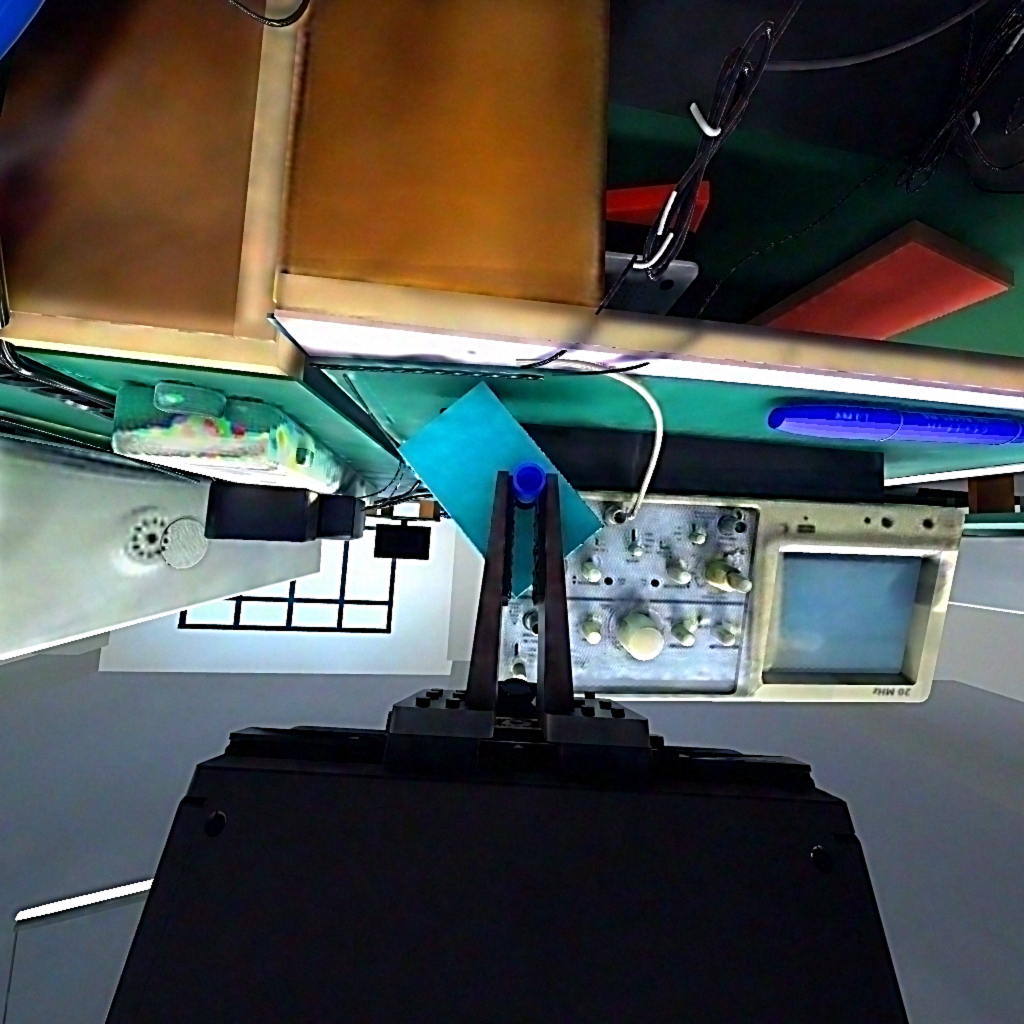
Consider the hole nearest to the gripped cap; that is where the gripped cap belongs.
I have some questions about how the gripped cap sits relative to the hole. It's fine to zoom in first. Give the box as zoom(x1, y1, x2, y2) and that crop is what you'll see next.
zoom(500, 460, 600, 560)
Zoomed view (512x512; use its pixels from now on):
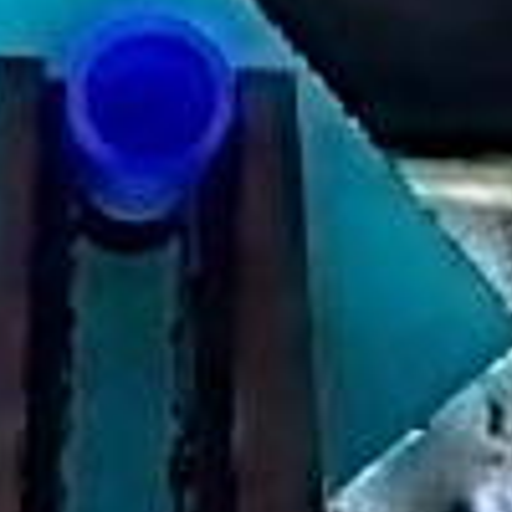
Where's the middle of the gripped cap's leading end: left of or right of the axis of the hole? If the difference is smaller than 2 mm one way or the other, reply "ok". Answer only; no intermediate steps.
ok
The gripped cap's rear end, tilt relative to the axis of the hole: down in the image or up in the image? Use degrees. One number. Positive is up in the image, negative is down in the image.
3.8
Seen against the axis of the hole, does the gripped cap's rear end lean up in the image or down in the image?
up
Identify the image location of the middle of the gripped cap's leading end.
x=135, y=168
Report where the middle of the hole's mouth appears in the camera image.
x=129, y=188
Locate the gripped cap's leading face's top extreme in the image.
x=135, y=113
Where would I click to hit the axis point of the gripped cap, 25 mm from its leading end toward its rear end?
x=149, y=99
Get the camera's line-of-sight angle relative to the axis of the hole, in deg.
6.4 deg
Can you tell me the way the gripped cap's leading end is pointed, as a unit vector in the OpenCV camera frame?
[0.01, 0.13, 0.99]
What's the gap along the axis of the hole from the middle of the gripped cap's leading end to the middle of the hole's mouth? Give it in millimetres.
Hard to tell from nearly end-on: probably 6 to 22 mm. A side view would settle it.
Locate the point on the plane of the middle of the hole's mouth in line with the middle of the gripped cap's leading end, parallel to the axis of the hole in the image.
x=129, y=189
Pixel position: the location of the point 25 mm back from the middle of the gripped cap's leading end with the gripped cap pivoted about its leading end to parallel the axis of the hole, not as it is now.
x=148, y=124
